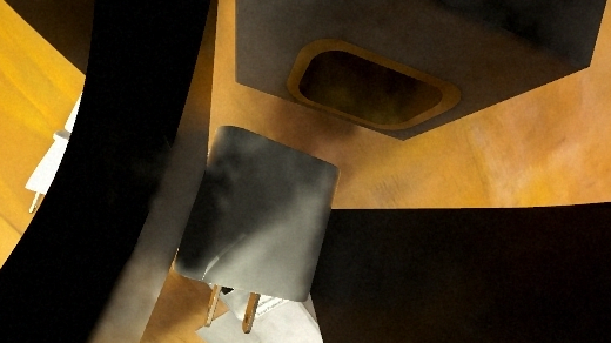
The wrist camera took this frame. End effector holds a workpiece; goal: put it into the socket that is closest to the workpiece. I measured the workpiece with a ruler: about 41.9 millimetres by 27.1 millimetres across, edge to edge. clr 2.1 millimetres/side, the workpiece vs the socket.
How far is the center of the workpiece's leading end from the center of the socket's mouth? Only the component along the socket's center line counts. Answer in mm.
32.6 mm
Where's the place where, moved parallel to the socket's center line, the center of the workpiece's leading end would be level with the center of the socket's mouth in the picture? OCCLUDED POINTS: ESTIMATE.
[301, 66]
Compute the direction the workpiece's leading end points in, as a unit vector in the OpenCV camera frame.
[0.28, -0.96, 0.09]
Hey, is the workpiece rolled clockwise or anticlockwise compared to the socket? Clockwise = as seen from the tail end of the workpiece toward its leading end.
Clockwise
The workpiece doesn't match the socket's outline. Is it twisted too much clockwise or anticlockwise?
clockwise
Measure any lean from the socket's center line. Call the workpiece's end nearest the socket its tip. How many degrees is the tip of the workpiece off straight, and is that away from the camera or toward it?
4°, away from the camera
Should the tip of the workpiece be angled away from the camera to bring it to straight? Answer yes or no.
no
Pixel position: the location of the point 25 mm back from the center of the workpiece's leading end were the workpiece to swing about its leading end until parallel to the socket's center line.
[255, 229]
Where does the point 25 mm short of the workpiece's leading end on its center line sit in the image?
[254, 229]
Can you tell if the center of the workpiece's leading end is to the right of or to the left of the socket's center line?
Left
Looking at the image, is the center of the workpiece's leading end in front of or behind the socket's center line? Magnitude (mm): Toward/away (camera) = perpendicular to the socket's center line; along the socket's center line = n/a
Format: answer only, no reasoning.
9.2 mm in front
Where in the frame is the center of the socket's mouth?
[363, 94]
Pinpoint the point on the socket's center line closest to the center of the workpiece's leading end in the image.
[339, 180]
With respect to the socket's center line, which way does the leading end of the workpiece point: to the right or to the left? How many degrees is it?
0 deg
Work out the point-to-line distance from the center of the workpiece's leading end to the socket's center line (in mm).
25.2
